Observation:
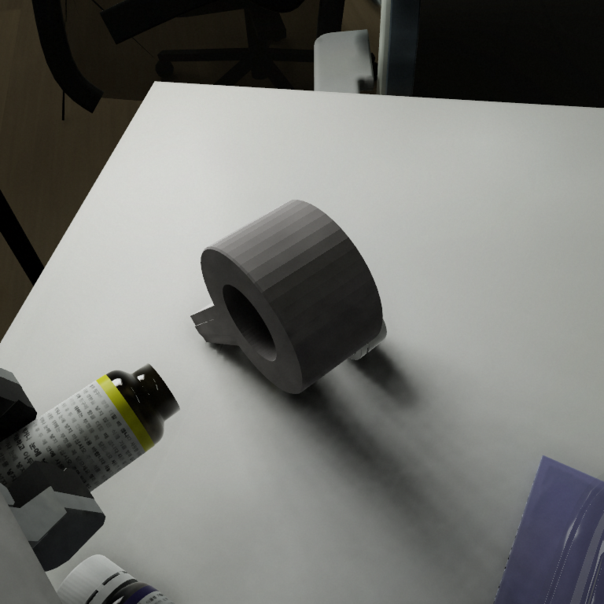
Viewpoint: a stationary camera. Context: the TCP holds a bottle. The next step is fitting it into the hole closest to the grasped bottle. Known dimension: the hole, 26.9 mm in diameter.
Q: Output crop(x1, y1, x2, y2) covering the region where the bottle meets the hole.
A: crop(40, 210, 360, 530)
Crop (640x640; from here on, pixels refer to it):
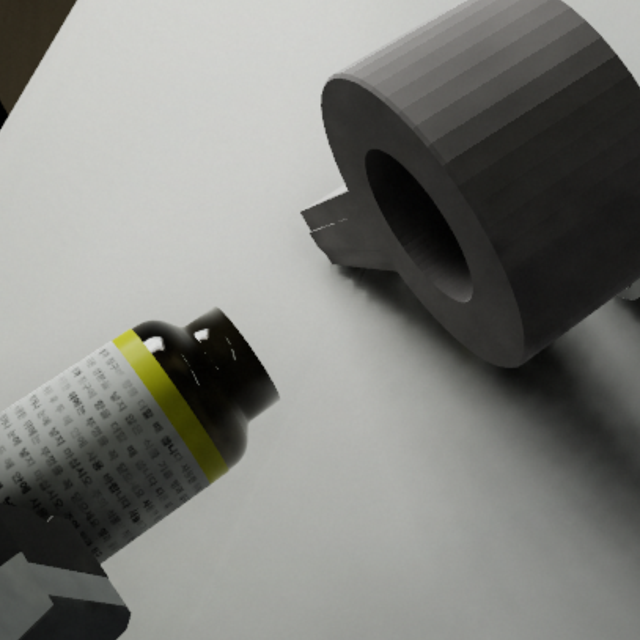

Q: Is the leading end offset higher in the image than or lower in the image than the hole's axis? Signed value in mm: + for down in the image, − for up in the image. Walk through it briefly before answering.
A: Leading end at (247, 353), hole at (417, 226)
Gap along the axis ≈ 30.8 mm
Pushed straight in, it lands at (423, 237)
Its miss has a component of 12.4 px down in the image
Scale that way ≈ 6.68 px/mm
Offset = 12.4 / 6.68 = 1.9 mm
So: 1.9

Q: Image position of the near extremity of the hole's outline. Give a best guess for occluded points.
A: (440, 211)

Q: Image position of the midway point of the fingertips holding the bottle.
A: (2, 512)

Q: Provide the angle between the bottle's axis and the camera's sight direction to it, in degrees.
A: 84°

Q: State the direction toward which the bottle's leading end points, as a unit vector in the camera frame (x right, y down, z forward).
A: [0.76, -0.53, 0.37]

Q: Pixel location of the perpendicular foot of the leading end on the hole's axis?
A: (240, 342)
